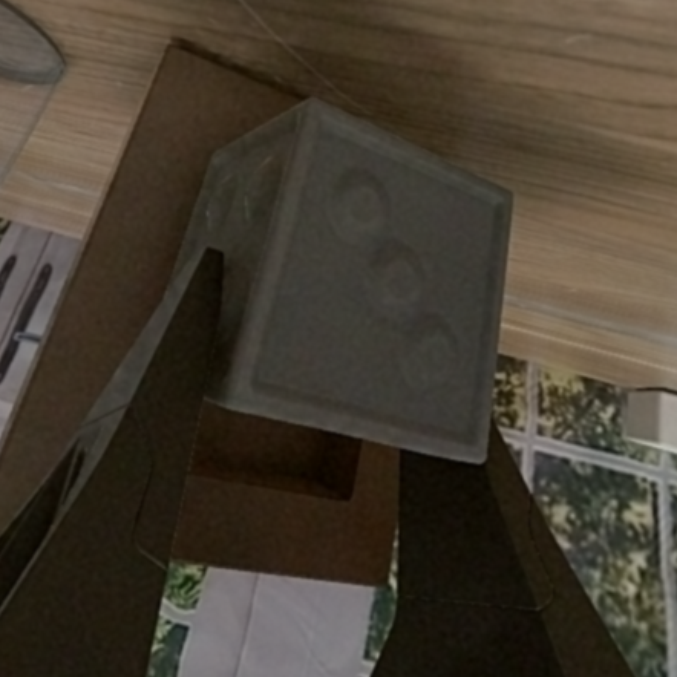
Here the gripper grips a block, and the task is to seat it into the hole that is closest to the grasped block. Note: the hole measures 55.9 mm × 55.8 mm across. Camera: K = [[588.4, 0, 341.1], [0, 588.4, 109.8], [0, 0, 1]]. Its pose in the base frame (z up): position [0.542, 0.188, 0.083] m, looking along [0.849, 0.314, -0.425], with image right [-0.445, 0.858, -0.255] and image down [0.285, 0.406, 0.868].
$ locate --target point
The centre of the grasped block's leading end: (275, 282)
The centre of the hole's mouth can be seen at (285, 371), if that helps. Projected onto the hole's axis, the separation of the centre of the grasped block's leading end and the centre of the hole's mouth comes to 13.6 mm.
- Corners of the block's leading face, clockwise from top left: (212, 150), (378, 217), (338, 415), (137, 370)
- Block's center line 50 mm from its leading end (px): (384, 279)
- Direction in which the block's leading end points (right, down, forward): [-0.52, 0.25, 0.82]
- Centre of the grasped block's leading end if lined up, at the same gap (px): (304, 376)
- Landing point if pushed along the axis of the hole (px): (258, 284)

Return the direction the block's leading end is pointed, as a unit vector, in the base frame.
[1.00, -0.09, 0.00]

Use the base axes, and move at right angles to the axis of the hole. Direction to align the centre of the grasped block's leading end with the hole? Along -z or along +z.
+z

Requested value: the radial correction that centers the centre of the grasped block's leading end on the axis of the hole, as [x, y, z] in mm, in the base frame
[0.0, 15.2, 19.4]

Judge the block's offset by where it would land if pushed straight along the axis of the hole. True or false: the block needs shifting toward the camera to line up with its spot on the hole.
False

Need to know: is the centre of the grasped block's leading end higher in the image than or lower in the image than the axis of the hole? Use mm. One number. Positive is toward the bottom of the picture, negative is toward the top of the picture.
-22

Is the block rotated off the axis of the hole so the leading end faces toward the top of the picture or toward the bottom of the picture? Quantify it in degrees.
Up, 1 deg

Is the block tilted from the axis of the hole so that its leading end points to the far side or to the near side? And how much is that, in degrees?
Near side, 5 deg

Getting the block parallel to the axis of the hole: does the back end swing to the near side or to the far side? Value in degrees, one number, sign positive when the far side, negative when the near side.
-5
